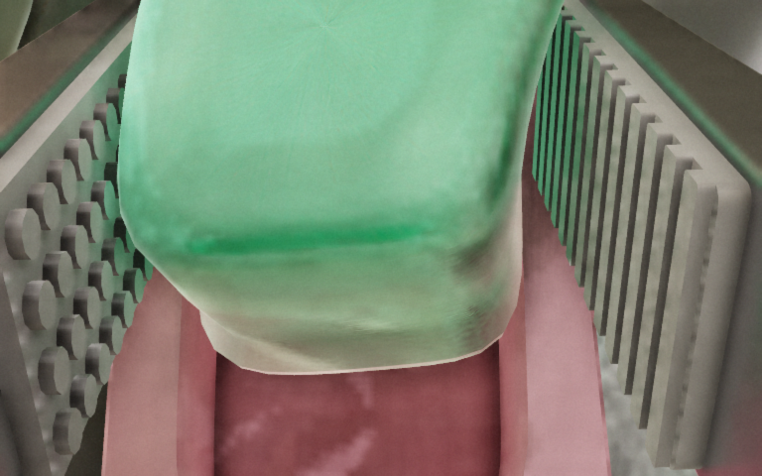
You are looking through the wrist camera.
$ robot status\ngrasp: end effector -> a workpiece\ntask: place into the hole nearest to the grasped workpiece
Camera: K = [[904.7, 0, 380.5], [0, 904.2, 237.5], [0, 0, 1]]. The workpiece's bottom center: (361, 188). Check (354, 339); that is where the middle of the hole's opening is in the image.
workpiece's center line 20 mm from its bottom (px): (358, 126)
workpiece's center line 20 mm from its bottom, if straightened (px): (358, 117)
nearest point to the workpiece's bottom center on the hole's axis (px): (353, 328)
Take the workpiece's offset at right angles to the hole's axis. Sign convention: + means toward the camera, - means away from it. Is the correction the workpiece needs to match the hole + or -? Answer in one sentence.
The correction is +.
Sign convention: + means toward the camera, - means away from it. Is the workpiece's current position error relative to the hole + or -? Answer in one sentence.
The error is -.
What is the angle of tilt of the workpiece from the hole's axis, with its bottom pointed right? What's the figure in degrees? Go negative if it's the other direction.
0
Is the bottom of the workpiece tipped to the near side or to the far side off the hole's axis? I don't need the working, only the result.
far side
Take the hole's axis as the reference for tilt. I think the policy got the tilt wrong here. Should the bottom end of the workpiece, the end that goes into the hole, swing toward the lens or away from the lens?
toward
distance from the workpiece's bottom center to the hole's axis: 18.2 mm
